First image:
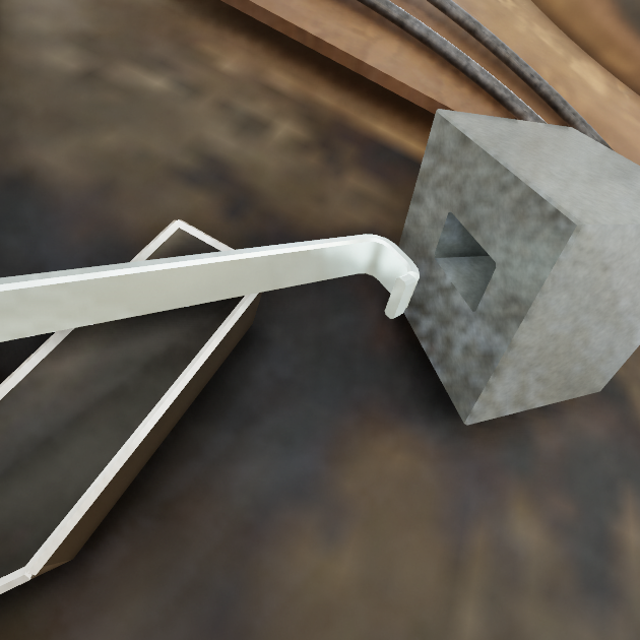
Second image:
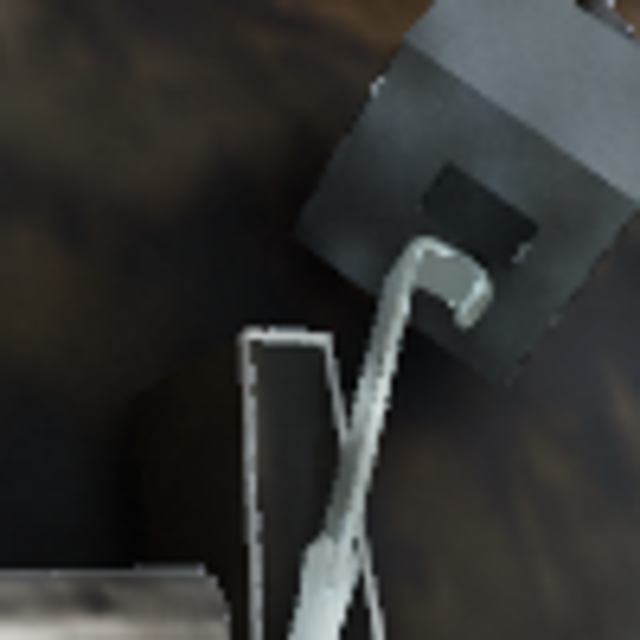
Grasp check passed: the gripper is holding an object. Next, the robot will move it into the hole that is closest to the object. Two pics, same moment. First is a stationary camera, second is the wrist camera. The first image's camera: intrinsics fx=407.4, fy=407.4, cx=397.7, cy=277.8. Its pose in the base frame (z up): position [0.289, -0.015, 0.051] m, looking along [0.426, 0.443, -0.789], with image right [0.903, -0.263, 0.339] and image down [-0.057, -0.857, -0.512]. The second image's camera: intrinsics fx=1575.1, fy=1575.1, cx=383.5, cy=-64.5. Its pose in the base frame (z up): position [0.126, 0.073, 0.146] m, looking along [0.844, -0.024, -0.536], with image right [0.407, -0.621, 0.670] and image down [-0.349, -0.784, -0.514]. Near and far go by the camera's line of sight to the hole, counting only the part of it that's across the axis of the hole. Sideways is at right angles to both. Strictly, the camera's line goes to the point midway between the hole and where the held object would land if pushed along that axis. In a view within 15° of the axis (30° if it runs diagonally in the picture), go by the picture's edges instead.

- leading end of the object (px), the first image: (399, 270)
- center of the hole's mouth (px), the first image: (461, 260)
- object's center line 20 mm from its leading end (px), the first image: (303, 290)
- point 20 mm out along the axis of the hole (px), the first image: (368, 264)
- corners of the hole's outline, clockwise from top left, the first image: (449, 209), (497, 264), (474, 313), (433, 256)
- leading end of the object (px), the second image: (443, 266)
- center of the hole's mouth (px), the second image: (477, 217)
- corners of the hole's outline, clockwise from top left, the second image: (447, 159), (541, 226), (508, 274), (416, 207)
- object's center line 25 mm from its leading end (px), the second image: (421, 373)
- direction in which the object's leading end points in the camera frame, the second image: [0.16, -0.43, 0.89]
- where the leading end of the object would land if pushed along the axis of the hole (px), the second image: (473, 224)
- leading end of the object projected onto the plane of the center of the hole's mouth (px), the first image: (458, 267)
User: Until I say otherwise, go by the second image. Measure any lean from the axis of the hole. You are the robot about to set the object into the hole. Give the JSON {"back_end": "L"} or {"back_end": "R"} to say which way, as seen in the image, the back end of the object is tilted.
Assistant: {"back_end": "R"}
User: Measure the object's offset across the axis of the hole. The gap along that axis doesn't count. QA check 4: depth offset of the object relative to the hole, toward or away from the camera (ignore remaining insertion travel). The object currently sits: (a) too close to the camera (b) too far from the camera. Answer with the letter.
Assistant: b
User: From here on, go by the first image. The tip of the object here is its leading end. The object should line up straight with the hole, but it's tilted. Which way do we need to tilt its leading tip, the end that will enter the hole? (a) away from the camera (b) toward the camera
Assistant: b
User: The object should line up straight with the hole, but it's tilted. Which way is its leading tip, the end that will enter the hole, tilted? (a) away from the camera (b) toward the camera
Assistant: a
